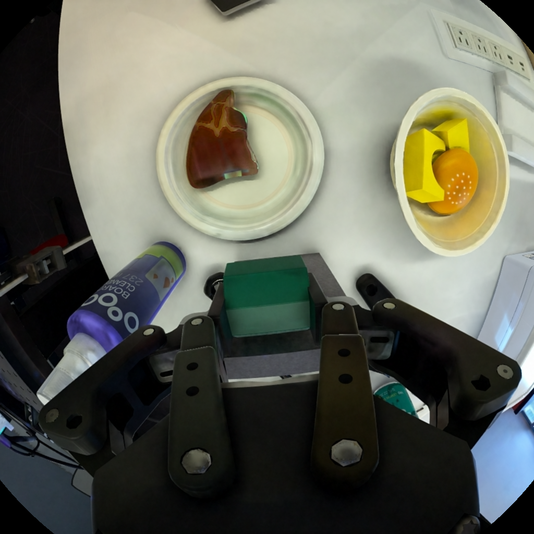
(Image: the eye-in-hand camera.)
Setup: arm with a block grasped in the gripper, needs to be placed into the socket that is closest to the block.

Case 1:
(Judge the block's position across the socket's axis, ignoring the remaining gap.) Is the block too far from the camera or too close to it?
Too close to the camera, by 17 mm.
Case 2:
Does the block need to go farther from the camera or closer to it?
Farther from the camera, by 17 mm.
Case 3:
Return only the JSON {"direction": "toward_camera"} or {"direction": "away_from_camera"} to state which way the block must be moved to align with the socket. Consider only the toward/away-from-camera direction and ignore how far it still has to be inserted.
{"direction": "away_from_camera"}
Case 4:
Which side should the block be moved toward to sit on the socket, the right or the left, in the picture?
right
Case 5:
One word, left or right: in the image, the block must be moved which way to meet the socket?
right
